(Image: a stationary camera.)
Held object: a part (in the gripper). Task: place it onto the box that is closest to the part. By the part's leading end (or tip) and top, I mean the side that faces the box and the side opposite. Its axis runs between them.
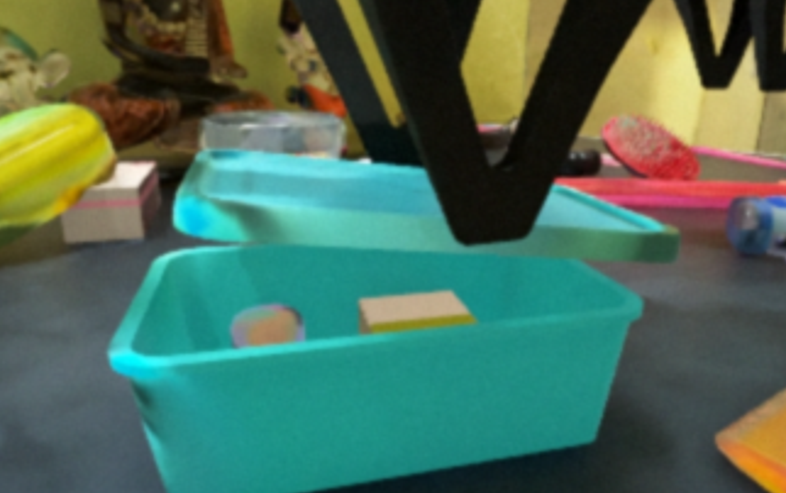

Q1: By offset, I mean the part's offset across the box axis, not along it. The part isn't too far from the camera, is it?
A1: Yes, it is.
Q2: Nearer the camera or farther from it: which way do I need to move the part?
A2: Nearer the camera.
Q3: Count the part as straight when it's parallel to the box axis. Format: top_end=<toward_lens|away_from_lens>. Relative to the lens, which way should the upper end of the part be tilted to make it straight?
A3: top_end=toward_lens
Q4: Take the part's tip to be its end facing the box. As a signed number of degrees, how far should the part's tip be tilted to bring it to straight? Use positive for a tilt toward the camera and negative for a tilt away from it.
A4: -2°
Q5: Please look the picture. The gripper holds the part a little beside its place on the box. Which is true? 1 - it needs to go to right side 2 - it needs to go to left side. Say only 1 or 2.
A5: 2
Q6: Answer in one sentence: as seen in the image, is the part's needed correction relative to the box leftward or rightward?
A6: Its needed correction is leftward.
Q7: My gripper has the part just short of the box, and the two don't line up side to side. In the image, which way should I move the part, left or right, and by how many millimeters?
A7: Left, 10.2 mm
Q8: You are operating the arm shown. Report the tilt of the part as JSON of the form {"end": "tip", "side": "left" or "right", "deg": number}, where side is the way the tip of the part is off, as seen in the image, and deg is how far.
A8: {"end": "tip", "side": "left", "deg": 7}
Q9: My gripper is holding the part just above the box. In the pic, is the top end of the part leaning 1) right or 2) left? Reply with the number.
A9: 1
